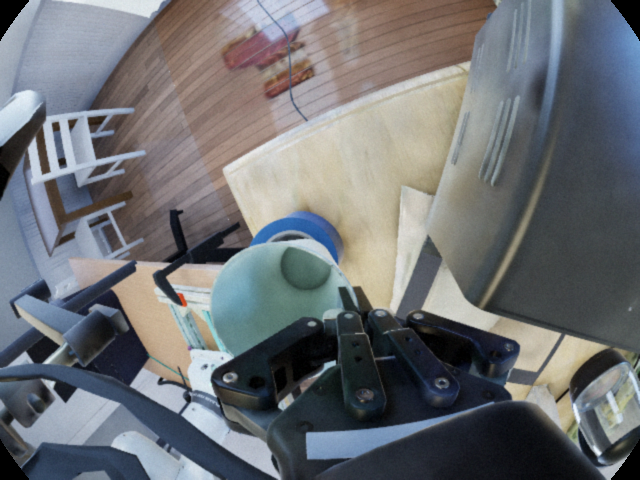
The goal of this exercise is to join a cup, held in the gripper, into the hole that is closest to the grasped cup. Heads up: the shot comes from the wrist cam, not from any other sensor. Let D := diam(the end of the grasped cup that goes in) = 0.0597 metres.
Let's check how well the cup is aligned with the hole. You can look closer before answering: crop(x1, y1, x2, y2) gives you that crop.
crop(240, 170, 430, 360)
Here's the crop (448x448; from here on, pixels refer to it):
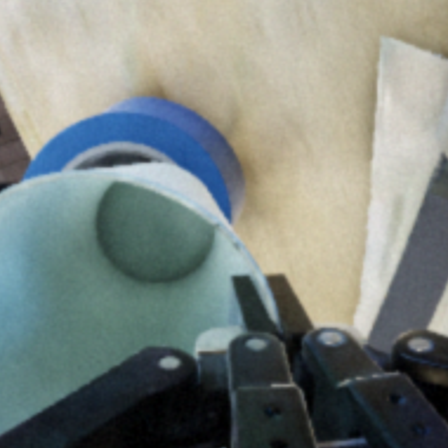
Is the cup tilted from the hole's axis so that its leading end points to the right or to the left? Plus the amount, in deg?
7° right
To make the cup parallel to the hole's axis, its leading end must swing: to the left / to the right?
Left
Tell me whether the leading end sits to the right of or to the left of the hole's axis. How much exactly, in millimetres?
15 mm right
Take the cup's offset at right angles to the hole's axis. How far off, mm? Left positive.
-15 mm
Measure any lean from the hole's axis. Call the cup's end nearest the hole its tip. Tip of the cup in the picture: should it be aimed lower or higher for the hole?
lower
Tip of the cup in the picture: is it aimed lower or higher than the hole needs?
higher
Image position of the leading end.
(155, 224)
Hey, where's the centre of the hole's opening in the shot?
(121, 220)
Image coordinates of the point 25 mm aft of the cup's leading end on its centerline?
(148, 239)
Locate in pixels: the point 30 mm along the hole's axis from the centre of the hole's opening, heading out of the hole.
(117, 221)
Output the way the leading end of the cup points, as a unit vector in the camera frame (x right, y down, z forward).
[0.06, -0.15, 0.99]
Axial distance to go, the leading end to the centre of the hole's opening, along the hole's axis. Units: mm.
Hard to tell from nearly end-on: probably 0 to 26 mm. A look from the side would settle it.
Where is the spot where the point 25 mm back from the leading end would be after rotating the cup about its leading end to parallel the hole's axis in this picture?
(155, 224)
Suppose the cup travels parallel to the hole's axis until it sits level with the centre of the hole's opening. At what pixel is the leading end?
(155, 224)
